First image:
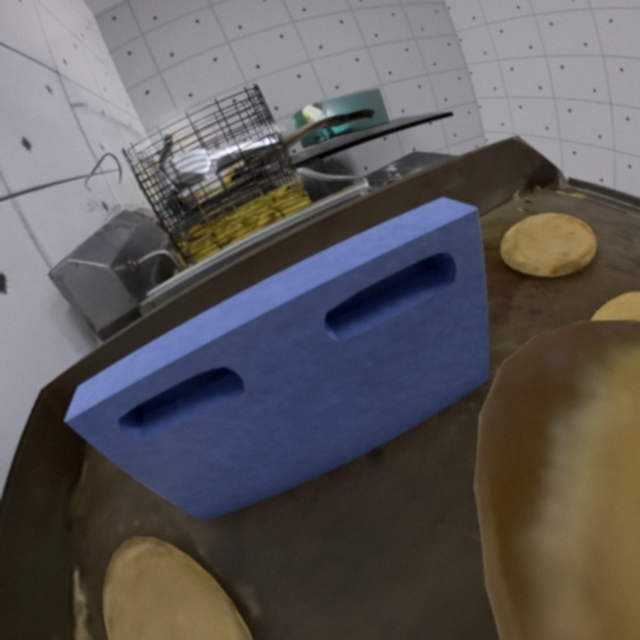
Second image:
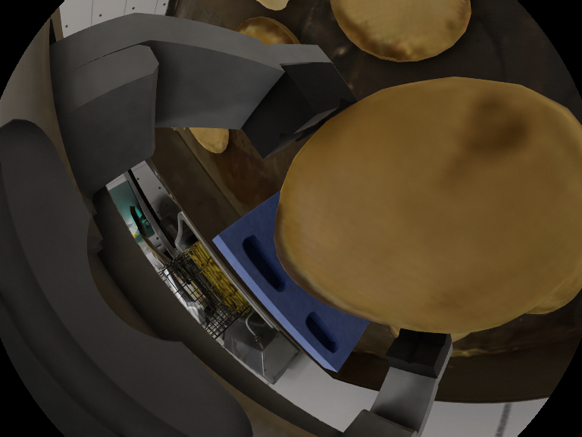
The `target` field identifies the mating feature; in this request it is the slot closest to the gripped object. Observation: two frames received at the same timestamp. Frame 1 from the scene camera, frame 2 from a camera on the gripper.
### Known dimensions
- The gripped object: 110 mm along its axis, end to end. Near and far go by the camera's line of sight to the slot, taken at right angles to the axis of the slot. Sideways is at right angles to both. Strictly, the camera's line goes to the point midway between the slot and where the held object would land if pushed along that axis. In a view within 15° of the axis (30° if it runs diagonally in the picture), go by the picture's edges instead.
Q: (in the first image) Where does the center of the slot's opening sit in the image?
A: [395, 294]
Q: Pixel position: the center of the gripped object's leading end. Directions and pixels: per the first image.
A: [517, 356]
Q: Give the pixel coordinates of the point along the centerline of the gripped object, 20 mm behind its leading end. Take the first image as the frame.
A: [612, 425]
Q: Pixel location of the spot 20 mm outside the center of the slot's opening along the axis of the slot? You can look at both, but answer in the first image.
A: [434, 328]
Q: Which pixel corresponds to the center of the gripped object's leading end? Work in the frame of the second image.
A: [291, 270]
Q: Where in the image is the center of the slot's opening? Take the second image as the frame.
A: [265, 264]
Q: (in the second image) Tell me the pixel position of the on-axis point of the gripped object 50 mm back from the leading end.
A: [374, 255]
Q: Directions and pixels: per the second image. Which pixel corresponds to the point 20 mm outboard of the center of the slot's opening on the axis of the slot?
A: [280, 261]
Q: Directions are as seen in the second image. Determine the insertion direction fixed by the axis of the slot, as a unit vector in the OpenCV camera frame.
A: [-0.53, 0.27, 0.80]
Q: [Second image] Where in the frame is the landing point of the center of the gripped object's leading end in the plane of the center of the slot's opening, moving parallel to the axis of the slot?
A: [253, 275]
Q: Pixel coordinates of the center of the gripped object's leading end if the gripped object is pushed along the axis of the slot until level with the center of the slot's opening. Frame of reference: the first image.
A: [386, 258]
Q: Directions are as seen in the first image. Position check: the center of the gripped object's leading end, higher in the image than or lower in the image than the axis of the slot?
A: higher
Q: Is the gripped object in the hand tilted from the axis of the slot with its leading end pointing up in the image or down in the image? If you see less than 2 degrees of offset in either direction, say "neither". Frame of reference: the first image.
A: down
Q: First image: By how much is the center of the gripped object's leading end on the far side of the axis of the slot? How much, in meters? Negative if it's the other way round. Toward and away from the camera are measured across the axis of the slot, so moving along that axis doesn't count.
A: -0.010
